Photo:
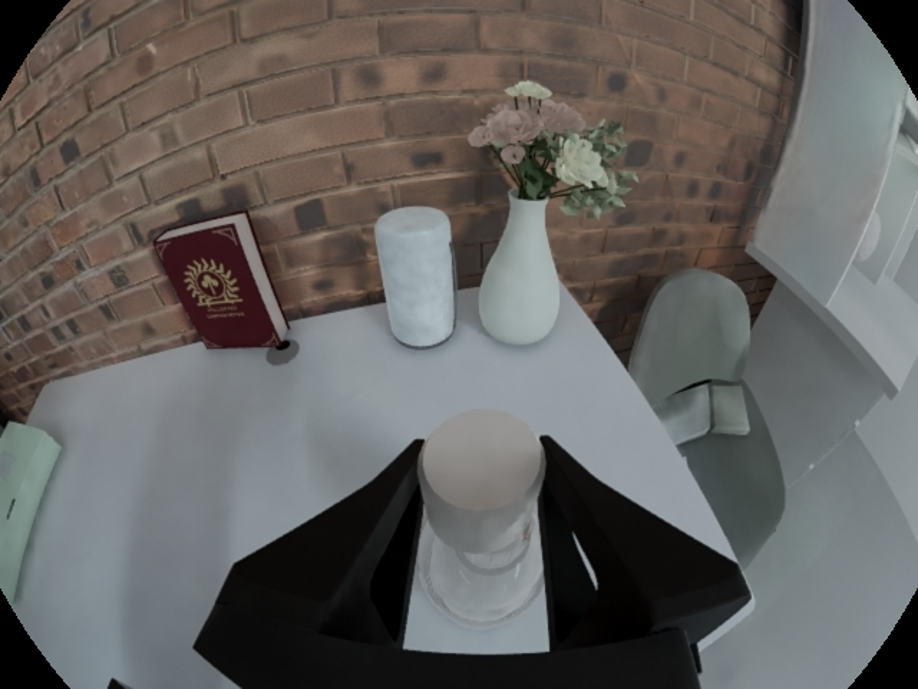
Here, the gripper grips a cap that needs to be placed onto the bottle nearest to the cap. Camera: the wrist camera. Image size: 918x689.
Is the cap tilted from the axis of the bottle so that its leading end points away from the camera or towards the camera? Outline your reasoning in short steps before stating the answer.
If it were straight, the cap would be seen about 21° from end-on
It's seen about 26° from end-on
Its back end leans 26 - 21 = 5° away from the camera, so its leading end points towards the camera
=> Towards

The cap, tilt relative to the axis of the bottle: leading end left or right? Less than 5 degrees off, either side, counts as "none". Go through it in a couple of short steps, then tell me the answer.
Leading end at (479,501)
20 mm back along its center line: (481,472)
If it were straight, that would be at (481,477)
The difference has a component of 1.4 px left
At about 3.45 px/mm, that's 1.4 / 3.45 = 0.4 mm
Its back end leans asin(0.4 / 20) = 1° that way, so its leading end points right
=> none

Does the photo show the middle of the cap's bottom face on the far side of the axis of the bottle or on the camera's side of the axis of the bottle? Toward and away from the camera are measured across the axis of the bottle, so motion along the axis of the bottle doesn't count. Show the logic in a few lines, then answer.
Leading end at (479,501), bottle at (495,520)
Gap along the axis ≈ 29.8 mm
Pushed straight on, it lands at (477,527)
Its miss has a component of 9.0 px towards the camera
Scale that way ≈ 2.24 px/mm
Offset = 9.0 / 2.24 = 4.0 mm
=> Camera's side

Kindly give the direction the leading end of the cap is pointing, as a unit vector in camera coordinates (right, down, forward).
[0.03, 0.77, 0.63]

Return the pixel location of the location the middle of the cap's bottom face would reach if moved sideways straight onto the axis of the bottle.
(501,493)
